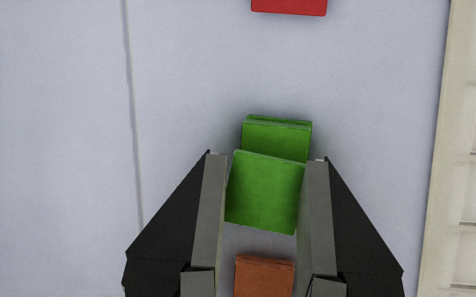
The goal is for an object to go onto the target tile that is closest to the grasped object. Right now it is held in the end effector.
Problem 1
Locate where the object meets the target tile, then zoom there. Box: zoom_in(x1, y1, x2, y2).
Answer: zoom_in(180, 110, 350, 280)
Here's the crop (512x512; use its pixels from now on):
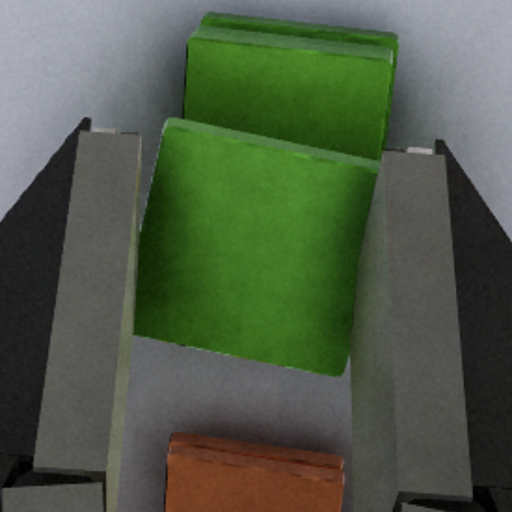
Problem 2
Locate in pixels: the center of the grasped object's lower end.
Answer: (256, 244)
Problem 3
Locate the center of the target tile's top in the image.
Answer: (279, 143)
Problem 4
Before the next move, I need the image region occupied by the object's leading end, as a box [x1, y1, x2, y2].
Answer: [118, 114, 401, 365]
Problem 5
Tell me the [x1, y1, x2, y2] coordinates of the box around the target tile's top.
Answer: [173, 35, 393, 247]
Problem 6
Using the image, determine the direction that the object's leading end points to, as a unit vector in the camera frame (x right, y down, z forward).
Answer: [0.04, -0.38, 0.92]
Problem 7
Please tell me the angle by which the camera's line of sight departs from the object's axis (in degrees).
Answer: 28 deg
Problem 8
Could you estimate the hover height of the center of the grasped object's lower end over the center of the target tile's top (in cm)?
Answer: 2.8 cm
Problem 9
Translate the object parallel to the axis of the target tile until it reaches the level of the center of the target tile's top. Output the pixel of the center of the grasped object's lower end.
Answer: (283, 145)
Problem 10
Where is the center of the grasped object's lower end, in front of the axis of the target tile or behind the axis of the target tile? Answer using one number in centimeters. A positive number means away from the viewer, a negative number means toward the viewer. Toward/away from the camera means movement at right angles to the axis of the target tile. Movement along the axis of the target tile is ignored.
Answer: 0.0
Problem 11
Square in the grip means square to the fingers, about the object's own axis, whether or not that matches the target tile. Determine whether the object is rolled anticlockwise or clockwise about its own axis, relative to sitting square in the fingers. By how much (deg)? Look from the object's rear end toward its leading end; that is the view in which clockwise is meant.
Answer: clockwise, 9 deg
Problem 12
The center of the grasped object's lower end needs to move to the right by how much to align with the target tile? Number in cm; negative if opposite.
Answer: -0.1
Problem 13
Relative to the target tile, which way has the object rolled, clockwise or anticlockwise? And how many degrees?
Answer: clockwise, 9 deg
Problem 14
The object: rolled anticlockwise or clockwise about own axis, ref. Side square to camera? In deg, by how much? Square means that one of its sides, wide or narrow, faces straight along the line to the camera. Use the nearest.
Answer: clockwise, 15 deg
